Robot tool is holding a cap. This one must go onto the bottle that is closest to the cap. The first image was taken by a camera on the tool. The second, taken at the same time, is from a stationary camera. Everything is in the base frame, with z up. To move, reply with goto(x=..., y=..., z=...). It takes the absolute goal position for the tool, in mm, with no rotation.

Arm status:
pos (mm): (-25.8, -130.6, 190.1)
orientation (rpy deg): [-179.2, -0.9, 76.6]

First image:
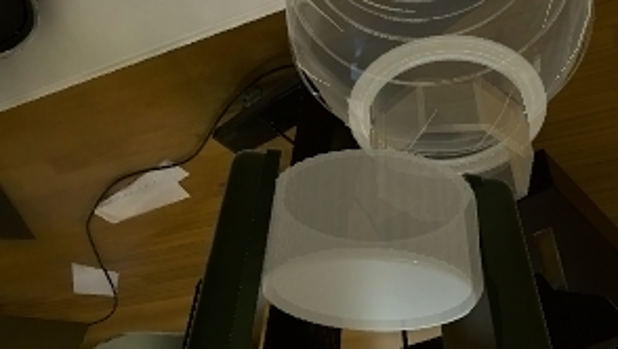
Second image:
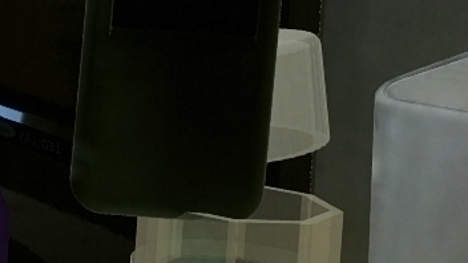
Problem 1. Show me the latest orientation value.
[-179.2, -0.9, 76.6]
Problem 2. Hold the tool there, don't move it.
goto(x=-25.8, y=-130.6, z=190.1)
